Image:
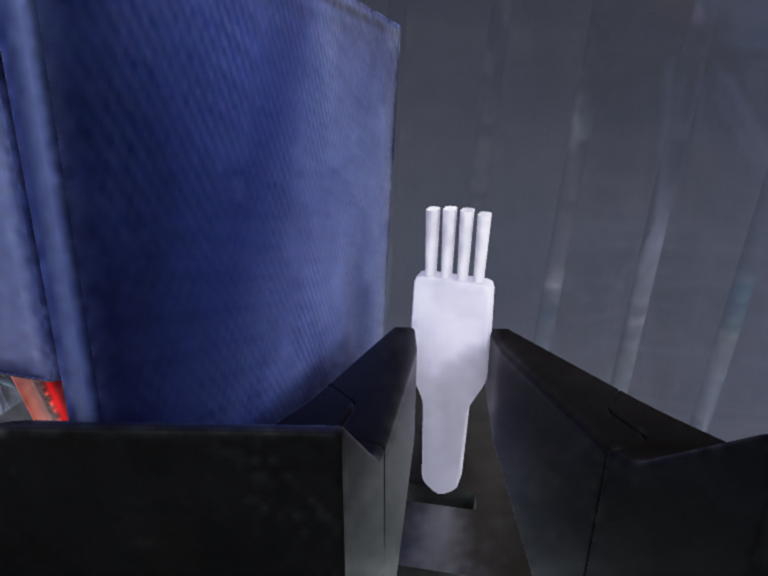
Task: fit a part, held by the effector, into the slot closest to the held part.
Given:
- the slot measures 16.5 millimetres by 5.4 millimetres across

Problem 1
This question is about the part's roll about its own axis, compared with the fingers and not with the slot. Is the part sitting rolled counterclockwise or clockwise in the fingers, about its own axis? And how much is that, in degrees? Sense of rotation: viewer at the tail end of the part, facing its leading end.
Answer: 19° clockwise

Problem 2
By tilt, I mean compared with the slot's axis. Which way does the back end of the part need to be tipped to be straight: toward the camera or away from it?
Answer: The back end needs to be tipped away from the camera.

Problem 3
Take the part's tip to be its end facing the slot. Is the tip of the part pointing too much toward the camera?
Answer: No

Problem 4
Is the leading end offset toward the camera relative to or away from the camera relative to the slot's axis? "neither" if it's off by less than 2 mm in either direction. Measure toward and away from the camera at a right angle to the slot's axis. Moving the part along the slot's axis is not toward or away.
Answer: neither

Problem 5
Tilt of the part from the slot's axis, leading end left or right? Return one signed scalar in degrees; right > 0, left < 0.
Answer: 1

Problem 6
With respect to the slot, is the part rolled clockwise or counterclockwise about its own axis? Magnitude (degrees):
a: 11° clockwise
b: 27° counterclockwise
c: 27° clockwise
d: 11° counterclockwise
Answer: a

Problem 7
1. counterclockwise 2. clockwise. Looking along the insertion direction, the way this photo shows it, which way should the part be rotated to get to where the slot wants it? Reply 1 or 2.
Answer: 1

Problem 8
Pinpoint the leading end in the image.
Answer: (440, 488)

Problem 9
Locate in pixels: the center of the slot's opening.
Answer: (437, 496)

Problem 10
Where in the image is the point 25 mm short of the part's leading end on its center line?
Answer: (447, 390)

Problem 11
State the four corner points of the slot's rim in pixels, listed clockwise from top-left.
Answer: (402, 483), (475, 492), (475, 510), (399, 499)

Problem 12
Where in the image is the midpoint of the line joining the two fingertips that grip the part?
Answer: (441, 353)

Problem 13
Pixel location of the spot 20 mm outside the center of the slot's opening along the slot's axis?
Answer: (444, 418)

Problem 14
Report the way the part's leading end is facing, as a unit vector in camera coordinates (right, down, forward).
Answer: [-0.01, 0.93, 0.38]

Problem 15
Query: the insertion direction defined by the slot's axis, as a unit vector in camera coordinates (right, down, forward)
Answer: [-0.03, 0.94, 0.35]

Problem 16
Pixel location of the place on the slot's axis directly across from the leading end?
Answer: (438, 487)

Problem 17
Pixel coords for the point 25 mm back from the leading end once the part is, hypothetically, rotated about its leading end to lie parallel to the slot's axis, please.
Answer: (449, 388)

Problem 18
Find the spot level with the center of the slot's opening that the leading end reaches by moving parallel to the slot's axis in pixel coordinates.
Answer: (440, 496)
